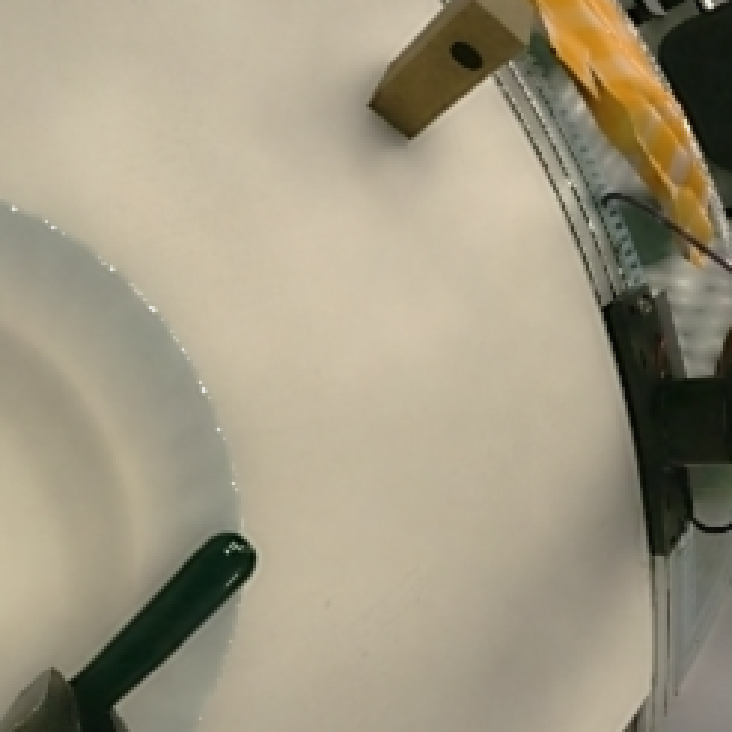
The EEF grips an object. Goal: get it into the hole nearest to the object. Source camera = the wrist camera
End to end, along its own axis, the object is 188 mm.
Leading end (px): (247, 539)
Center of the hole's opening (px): (466, 56)
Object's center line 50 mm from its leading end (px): (101, 684)
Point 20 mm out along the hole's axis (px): (459, 77)
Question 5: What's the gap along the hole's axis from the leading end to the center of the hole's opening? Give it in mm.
Unclear at this size: roughly 213 to 240 mm. A closer look would help.
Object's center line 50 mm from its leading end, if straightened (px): (144, 717)
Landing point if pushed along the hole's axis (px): (466, 56)
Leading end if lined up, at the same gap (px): (248, 540)
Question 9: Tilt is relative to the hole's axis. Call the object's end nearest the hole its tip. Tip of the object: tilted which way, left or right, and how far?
15° to the right
